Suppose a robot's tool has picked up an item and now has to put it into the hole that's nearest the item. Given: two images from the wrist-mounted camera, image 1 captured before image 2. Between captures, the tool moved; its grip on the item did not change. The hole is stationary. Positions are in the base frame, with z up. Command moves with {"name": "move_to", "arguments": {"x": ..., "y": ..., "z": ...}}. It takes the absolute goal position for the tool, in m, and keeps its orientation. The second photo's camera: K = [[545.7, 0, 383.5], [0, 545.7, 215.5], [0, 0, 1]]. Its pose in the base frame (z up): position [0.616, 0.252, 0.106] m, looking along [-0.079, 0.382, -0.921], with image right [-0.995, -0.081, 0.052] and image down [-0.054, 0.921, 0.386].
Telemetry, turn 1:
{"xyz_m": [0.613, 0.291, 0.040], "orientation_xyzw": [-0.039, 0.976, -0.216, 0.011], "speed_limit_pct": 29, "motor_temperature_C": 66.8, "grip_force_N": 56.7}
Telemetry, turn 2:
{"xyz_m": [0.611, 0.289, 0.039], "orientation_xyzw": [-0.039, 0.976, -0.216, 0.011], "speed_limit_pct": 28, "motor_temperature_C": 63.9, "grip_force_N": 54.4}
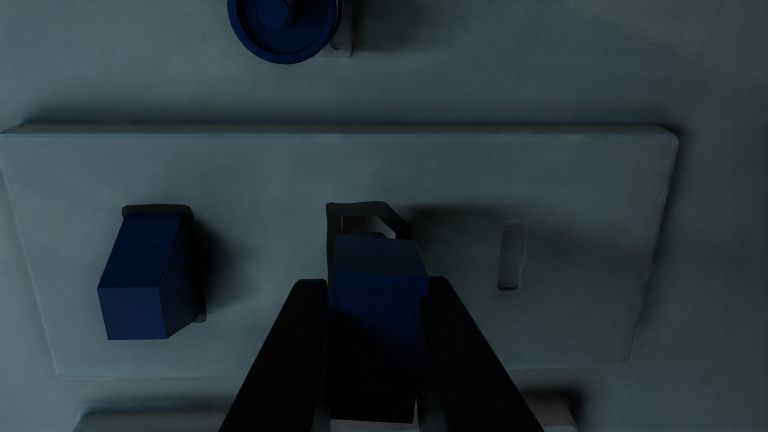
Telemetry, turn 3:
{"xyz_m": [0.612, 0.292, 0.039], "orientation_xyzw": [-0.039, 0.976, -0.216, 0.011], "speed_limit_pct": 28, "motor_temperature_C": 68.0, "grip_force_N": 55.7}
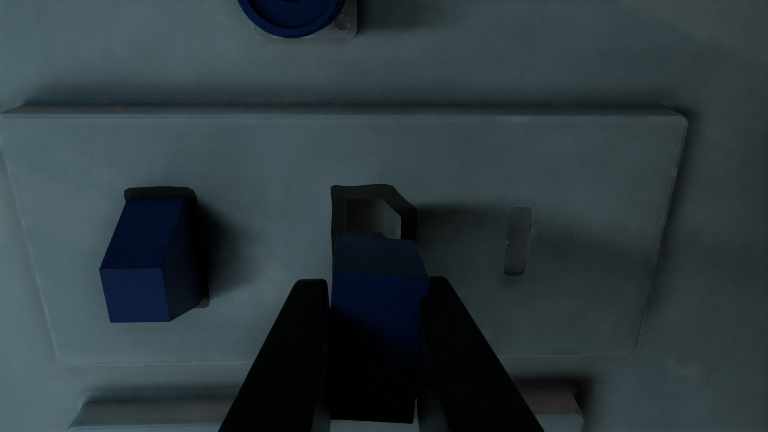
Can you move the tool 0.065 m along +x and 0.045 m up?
{"name": "move_to", "arguments": {"x": 0.677, "y": 0.292, "z": 0.084}}
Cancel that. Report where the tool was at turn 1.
[0.613, 0.291, 0.040]
